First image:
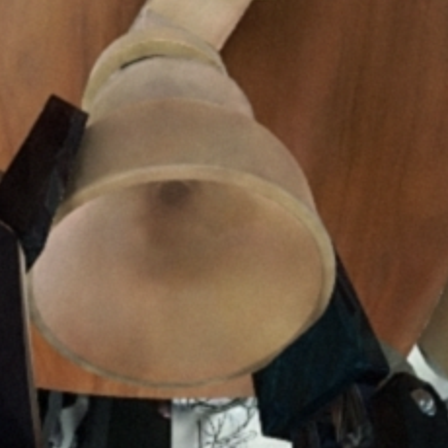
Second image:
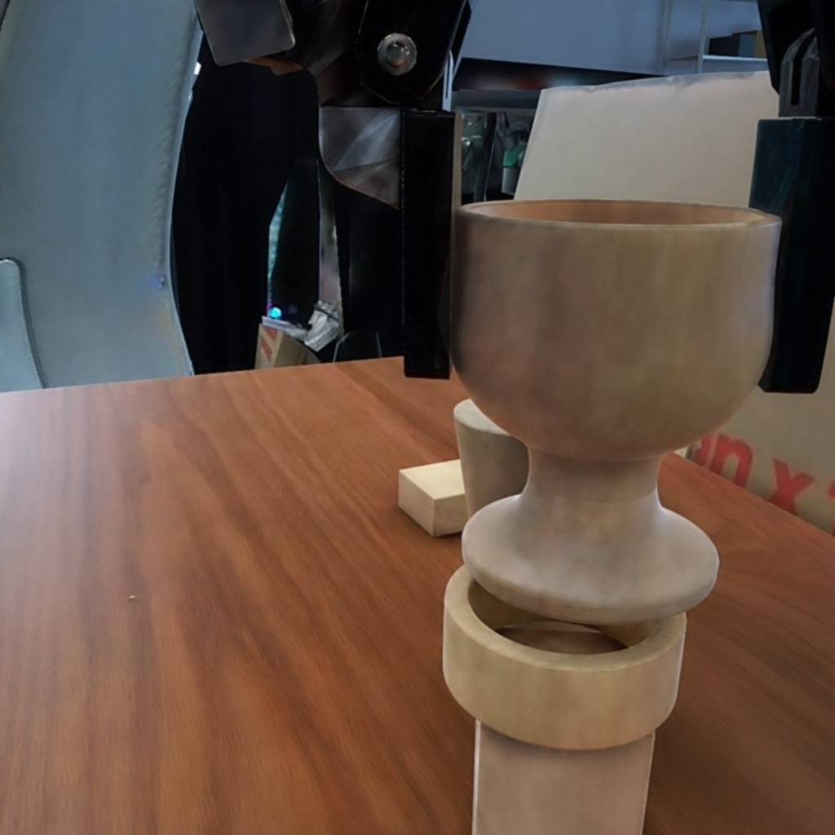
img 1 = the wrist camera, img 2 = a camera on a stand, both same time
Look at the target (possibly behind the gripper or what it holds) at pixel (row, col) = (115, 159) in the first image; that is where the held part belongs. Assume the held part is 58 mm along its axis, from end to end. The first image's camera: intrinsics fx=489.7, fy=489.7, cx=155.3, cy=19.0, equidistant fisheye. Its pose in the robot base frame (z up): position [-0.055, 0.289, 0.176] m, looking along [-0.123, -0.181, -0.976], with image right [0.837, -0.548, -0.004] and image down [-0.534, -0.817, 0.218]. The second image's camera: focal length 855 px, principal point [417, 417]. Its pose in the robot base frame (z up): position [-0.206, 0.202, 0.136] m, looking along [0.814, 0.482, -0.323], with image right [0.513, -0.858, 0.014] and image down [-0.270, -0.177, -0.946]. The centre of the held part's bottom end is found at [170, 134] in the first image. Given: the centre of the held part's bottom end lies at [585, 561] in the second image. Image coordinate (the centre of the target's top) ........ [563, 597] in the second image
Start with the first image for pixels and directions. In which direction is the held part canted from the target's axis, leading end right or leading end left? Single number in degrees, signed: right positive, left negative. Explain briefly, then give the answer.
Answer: Leading end at [170, 134]
50 mm back along its center line: [176, 269]
If it were straight, that would be at [177, 271]
The difference has a component of 1.0 px left
At about 6.46 px/mm, that's 1.0 / 6.46 = 0.2 mm
Its back end leans asin(0.2 / 50) = 0° that way
=> 0
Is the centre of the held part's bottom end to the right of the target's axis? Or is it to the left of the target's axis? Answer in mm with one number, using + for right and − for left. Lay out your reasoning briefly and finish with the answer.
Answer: Leading end at [170, 134], target at [159, 115]
Gap along the axis ≈ 7.3 mm
Pushed straight on, it lands at [169, 122]
Its miss has a component of 10.0 px right
Scale that way ≈ 3.87 px/mm
Offset = 10.0 / 3.87 = 2.6 mm
=> 2.6
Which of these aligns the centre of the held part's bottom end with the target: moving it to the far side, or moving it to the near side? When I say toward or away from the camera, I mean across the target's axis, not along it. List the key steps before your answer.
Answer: The first image: leading end at [170, 134], target at [159, 115]
The second image: leading end at [585, 561], target at [563, 597]
Let g be the gap along the axis, d the offset away from the first image's camera, and s the offset to the right in the first image
s ≈ 2.6 mm
In the first image it looks 4.6 mm out along the axis: 0.41 g + 0.91 d - 0.02 s = 4.6
In the second image it looks 6.4 mm out along the axis: 0.87 g - 0.39 d + 0.32 s = 6.4
Solving: g = 7.2 mm, d = 1.9 mm
=> near side
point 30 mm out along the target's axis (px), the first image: [159, 175]
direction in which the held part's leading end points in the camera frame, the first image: [0.01, -0.21, 0.98]
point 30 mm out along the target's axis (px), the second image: [576, 432]
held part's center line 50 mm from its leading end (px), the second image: [608, 261]
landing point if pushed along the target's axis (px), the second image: [582, 599]
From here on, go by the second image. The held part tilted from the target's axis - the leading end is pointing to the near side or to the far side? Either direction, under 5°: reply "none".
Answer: none
